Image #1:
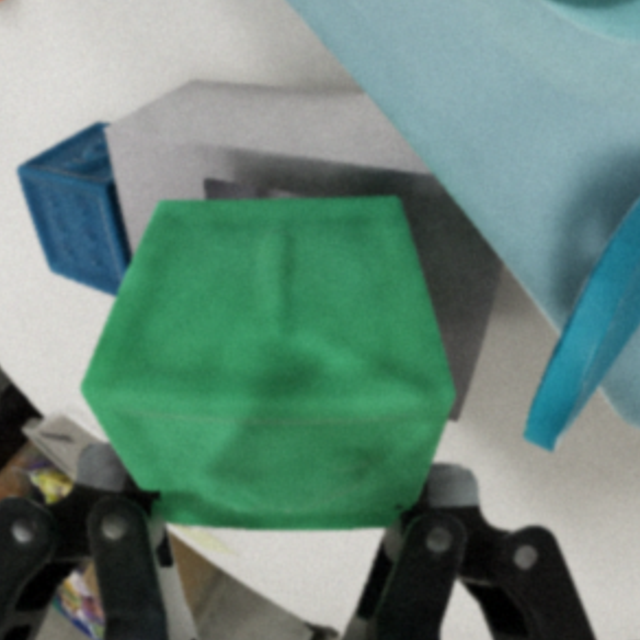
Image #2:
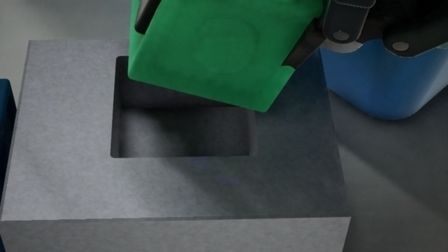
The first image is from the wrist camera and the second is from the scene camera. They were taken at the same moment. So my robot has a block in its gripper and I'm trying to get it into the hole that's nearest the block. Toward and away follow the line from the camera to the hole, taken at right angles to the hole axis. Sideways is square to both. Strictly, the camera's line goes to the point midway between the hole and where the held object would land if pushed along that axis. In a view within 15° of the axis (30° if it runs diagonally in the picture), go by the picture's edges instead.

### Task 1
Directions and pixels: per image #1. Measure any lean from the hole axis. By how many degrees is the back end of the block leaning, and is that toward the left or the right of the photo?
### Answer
20°, toward the right.

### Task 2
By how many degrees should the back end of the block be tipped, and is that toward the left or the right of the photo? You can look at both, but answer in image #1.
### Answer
20°, toward the left.

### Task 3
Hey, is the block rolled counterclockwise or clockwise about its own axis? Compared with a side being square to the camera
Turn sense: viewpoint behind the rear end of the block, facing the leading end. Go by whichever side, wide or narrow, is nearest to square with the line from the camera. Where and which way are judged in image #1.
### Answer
counterclockwise

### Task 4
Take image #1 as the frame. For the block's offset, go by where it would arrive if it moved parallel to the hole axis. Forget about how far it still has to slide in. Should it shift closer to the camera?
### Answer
No

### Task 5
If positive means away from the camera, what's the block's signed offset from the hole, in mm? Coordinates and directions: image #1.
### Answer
-13.0 mm

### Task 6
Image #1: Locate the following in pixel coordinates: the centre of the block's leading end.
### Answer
(283, 287)

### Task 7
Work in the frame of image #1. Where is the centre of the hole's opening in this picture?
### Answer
(294, 272)

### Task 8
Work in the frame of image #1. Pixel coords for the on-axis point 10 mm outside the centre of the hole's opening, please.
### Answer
(280, 293)

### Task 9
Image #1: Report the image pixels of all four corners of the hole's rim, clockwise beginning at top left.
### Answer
(202, 176), (392, 209), (379, 355), (224, 315)

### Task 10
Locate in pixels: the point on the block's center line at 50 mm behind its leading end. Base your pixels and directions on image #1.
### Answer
(273, 469)

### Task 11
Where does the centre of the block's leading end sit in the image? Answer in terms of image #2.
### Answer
(197, 45)

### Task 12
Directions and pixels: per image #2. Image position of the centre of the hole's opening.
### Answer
(183, 103)

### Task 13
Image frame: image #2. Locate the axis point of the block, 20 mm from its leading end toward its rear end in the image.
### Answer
(216, 9)

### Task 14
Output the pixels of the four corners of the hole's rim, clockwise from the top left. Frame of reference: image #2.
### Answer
(116, 55), (248, 54), (258, 155), (109, 158)

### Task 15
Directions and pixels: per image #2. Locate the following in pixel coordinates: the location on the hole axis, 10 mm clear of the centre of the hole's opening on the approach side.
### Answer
(183, 85)

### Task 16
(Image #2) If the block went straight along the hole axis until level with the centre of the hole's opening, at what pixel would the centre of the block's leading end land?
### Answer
(197, 81)

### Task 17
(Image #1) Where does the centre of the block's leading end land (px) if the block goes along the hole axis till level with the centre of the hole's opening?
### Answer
(310, 244)
